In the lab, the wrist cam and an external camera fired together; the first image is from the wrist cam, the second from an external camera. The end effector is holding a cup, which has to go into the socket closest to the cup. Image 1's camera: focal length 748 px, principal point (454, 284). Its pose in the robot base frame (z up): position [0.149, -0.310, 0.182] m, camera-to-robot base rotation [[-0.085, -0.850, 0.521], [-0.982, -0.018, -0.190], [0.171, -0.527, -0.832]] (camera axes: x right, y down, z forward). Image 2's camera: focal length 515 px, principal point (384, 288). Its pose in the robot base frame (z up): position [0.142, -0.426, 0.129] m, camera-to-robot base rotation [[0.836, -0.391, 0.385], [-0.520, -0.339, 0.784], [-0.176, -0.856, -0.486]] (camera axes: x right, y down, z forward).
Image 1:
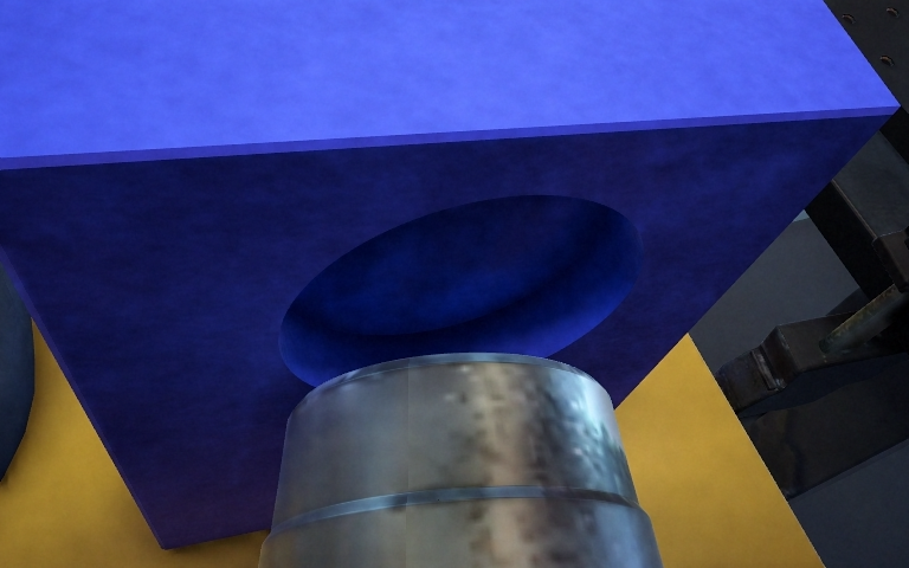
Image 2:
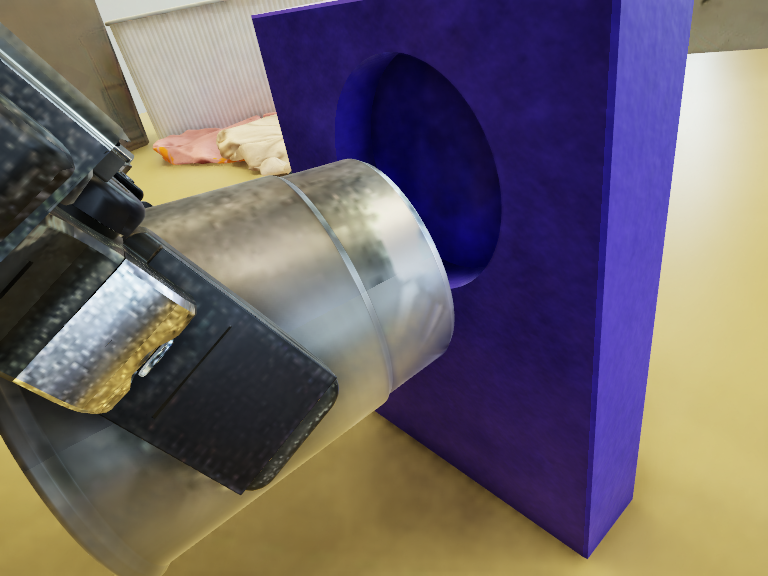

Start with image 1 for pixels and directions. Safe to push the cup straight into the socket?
No. Tilt the cup's back end 11 degrees to the right, pivoting on its leading end. Shift the cup 6.1 mm to the right and 15.5 mm toward the viewer. Then guide it straight in.
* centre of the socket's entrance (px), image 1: (465, 316)
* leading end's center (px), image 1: (449, 411)
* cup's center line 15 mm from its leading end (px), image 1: (455, 511)
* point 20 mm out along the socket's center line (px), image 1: (506, 452)
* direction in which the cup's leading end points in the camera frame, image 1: [-0.06, -0.88, 0.46]
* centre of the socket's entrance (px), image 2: (407, 181)
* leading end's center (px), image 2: (392, 259)
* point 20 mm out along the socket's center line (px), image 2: (336, 215)
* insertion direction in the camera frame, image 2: [0.74, -0.44, 0.51]
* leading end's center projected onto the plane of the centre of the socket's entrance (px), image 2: (413, 247)
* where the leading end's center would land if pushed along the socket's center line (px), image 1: (437, 369)
